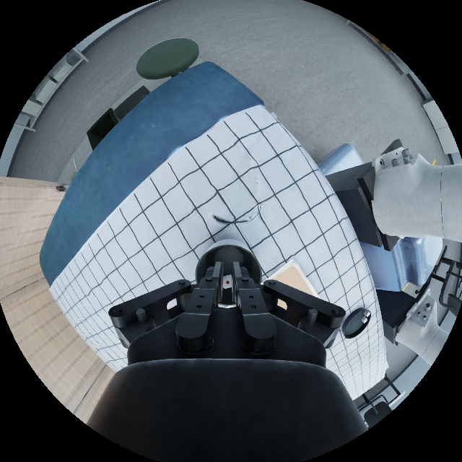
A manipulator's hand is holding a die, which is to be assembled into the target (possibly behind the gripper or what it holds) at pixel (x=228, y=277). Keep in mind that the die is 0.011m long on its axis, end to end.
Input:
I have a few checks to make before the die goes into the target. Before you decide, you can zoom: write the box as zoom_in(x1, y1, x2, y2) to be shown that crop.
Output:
zoom_in(180, 210, 300, 330)
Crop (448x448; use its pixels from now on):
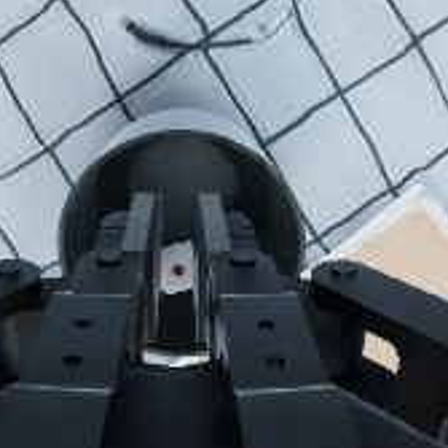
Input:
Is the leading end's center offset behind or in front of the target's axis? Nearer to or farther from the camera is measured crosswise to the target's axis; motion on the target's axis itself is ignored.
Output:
In front
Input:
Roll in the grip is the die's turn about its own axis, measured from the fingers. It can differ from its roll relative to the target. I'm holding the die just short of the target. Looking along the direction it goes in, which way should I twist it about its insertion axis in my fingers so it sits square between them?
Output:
Clockwise
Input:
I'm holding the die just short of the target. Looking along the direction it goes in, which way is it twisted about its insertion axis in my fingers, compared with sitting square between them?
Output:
Counterclockwise
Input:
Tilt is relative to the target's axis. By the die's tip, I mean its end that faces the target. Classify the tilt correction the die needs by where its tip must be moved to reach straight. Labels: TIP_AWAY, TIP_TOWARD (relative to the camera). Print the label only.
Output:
TIP_TOWARD
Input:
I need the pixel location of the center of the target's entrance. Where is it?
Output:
[181, 252]
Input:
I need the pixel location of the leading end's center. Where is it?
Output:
[178, 263]
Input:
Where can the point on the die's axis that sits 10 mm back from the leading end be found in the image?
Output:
[178, 269]
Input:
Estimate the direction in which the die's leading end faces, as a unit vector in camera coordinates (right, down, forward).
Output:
[-0.01, 0.13, 0.99]
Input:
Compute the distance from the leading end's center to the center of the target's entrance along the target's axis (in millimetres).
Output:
18
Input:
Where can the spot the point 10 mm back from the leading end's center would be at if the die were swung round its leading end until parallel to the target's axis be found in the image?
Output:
[178, 279]
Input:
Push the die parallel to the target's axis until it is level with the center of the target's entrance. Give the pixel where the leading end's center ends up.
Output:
[179, 239]
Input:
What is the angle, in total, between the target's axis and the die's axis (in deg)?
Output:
15
